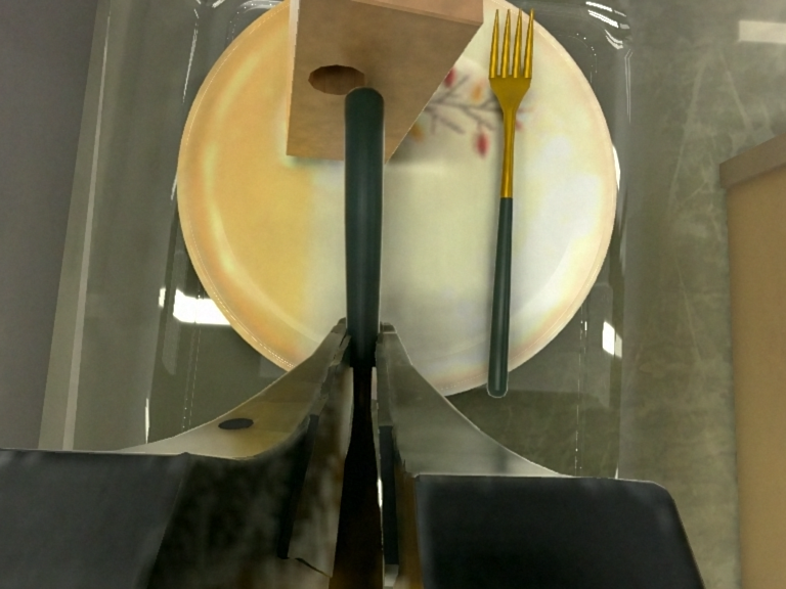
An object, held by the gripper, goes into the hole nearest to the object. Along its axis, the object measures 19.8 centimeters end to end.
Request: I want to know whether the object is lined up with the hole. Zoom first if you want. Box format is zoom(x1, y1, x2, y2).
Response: zoom(240, 40, 460, 260)
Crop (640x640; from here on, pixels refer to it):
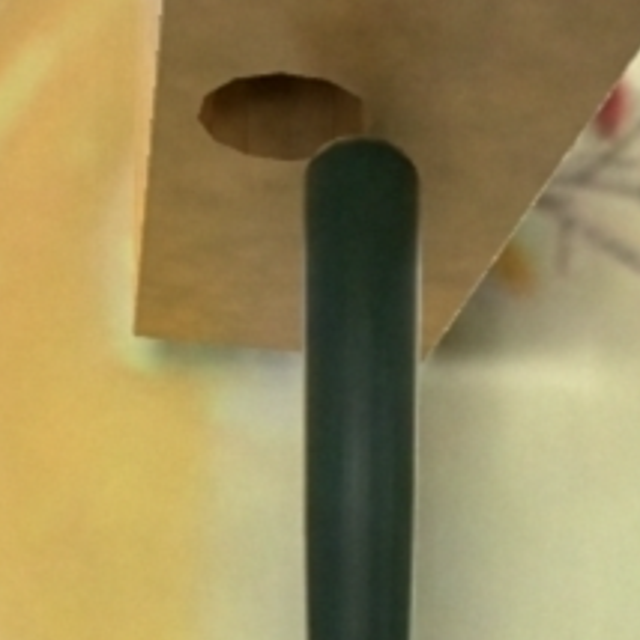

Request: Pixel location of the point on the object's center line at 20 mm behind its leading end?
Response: (360, 317)

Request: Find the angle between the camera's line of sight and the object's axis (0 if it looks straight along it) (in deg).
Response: 57

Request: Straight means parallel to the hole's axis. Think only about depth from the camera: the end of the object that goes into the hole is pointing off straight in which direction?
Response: Away from the camera

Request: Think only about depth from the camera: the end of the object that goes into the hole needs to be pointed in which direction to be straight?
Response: Toward the camera

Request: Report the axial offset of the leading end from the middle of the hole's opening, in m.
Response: 0.0023

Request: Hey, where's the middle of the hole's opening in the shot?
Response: (285, 119)

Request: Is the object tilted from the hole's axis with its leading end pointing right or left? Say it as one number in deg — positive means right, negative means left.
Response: 1

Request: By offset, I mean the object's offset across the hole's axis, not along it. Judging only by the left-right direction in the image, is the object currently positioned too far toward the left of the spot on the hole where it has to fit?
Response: No

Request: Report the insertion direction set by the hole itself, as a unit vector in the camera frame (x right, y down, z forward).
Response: [-0.01, -1.00, 0.08]

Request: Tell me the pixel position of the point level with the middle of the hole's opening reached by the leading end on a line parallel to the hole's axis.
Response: (362, 131)

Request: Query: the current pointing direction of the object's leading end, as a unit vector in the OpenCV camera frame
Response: [0.00, -0.99, 0.14]

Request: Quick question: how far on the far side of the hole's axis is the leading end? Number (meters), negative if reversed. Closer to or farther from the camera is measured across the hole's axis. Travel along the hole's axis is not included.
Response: 0.0017

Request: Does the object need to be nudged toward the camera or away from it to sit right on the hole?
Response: Toward it

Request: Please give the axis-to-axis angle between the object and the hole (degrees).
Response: 4
